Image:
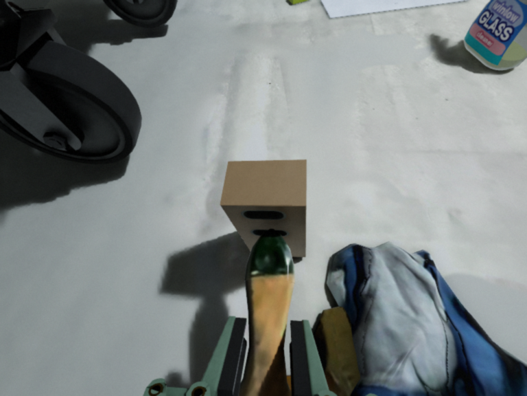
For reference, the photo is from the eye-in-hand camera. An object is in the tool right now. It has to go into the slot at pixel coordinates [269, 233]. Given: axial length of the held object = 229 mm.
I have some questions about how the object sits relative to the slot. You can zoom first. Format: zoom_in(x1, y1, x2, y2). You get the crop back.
zoom_in(140, 190, 330, 380)
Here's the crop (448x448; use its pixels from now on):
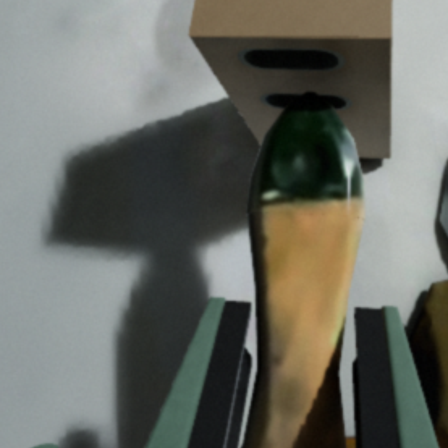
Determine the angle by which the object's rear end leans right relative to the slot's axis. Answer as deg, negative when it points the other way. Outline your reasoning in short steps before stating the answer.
Leading end at (310, 93)
50 mm back along its center line: (303, 247)
If it were straight, that would be at (299, 247)
The difference has a component of 4.3 px right
At about 3.28 px/mm, that's 4.3 / 3.28 = 1.3 mm
Its rear end leans asin(1.3 / 50) = 1° that way, so its leading end points left
So: 1
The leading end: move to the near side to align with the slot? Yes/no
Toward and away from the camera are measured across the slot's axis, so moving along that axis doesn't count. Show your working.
Leading end at (310, 93), slot at (305, 101)
Gap along the axis ≈ 4.2 mm
Pushed straight in, it lands at (311, 82)
Its miss has a component of 20.0 px to the near side
Scale that way ≈ 1.0 px/mm
Offset = 20.0 / 1.0 = 20.0 mm
So: No
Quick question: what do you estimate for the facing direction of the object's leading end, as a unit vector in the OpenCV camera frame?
[0.06, -0.88, 0.46]
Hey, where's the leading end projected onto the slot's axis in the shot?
(304, 112)
